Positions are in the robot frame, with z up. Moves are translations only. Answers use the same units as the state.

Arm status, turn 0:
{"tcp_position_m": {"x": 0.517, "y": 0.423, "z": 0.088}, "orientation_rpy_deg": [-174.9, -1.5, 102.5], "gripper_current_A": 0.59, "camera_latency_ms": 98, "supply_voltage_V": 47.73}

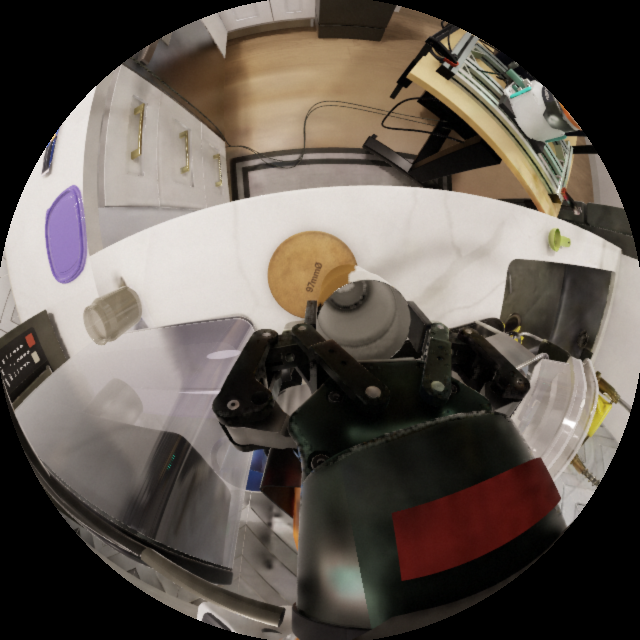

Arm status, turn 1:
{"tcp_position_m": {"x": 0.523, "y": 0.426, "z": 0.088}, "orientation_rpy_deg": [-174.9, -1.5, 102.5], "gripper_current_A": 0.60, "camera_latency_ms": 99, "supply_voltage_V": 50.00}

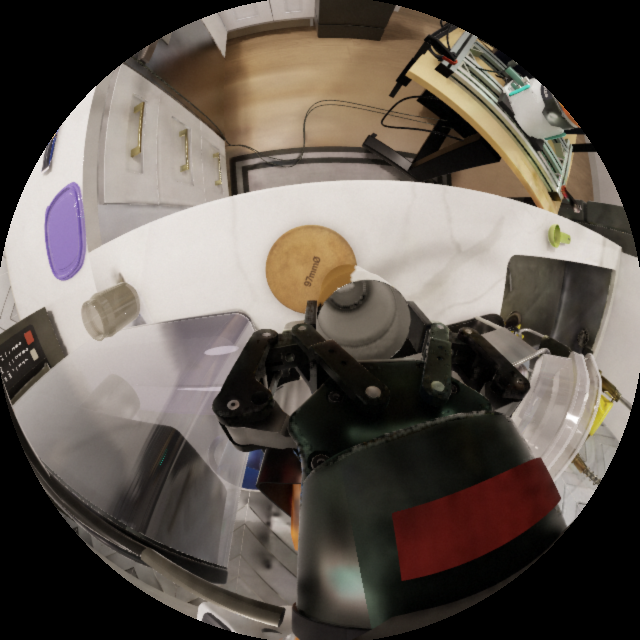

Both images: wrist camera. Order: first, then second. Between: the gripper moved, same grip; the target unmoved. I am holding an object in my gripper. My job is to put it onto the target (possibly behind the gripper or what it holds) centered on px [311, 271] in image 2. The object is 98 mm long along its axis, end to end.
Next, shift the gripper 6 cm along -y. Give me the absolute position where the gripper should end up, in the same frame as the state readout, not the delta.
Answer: {"x": 0.523, "y": 0.366, "z": 0.088}

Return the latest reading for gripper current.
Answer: 0.60 A
